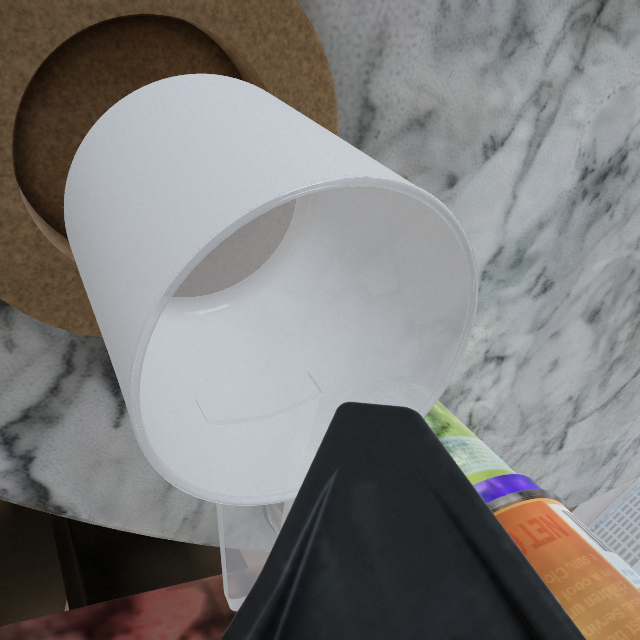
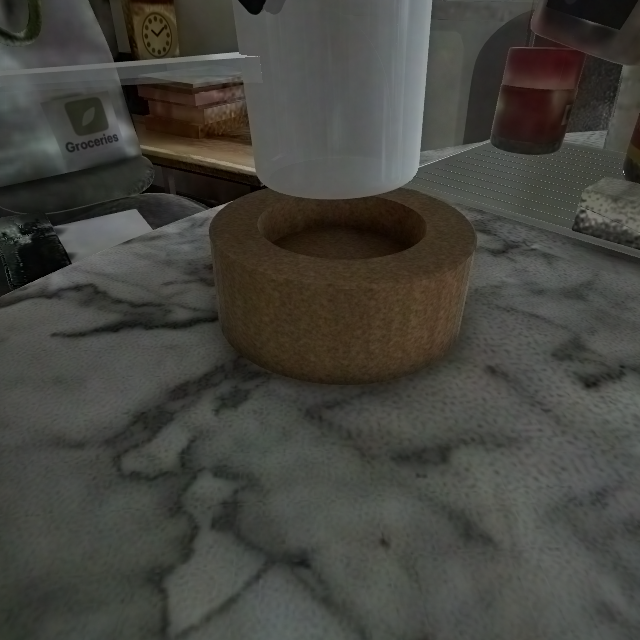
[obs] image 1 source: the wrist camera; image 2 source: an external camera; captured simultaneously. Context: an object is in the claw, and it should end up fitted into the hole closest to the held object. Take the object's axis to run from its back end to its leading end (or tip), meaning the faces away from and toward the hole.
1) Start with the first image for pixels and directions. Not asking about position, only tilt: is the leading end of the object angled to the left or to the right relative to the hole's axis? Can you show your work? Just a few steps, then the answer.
Leading end at (198, 203)
30 mm back along its center line: (264, 289)
If it were straight, that would be at (271, 280)
The difference has a component of 7.2 px to the left
At about 6.8 px/mm, that's 7.2 / 6.8 = 1.1 mm
Its back end leans asin(1.1 / 30) = 2° that way, so its leading end points to the right
Answer: right

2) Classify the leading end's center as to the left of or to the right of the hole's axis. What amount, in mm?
right, 1.8 mm

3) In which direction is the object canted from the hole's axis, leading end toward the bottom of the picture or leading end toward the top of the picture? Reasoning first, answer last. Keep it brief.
Leading end at (198, 203)
30 mm back along its center line: (264, 289)
If it were straight, that would be at (271, 280)
The difference has a component of 7.9 px toward the bottom of the picture
At about 6.2 px/mm, that's 7.9 / 6.2 = 1.3 mm
Its back end leans asin(1.3 / 30) = 2° that way, so its leading end points toward the top of the picture
Answer: up

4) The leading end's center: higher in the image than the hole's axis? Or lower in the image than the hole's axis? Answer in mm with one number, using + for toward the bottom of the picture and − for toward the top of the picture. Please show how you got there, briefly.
Leading end at (198, 203), hole at (161, 163)
Gap along the axis ≈ 14.7 mm
Pushed straight in, it lands at (173, 177)
Its miss has a component of 15.7 px toward the bottom of the picture
Scale that way ≈ 5.12 px/mm
Offset = 15.7 / 5.12 = 3.1 mm
Answer: 3.1
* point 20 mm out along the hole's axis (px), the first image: (197, 200)
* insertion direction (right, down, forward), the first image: [-0.49, -0.49, 0.72]
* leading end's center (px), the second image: (337, 176)
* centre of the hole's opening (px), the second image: (342, 221)
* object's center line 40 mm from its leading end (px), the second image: (333, 7)
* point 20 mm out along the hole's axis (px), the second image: (345, 153)
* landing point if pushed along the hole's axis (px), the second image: (335, 225)
